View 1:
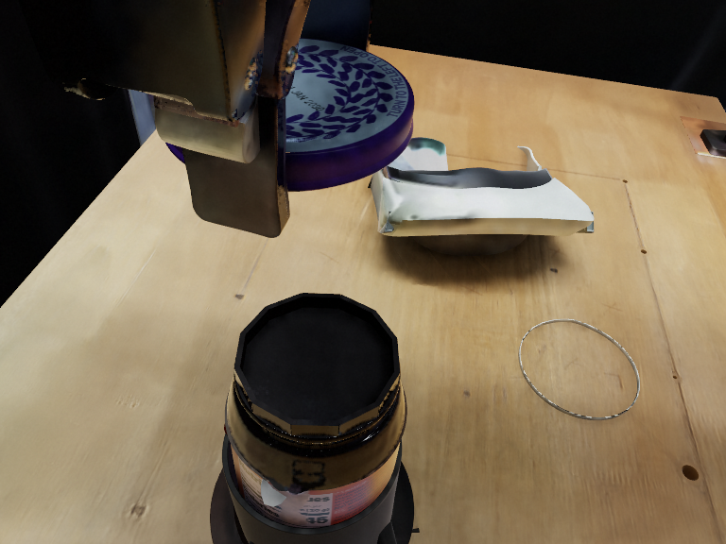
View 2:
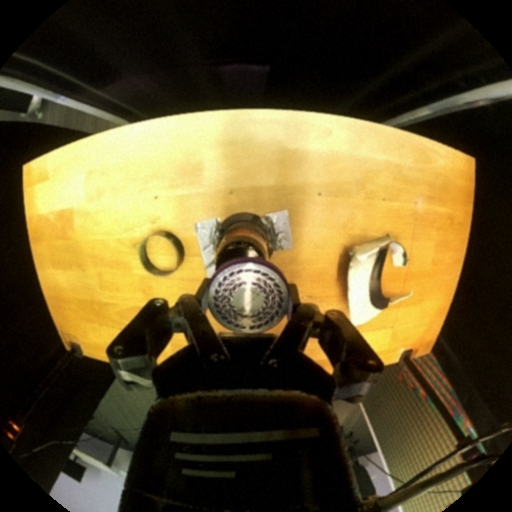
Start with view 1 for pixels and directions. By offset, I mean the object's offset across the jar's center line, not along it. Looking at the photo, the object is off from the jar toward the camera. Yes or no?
No

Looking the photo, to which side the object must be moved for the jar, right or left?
Right
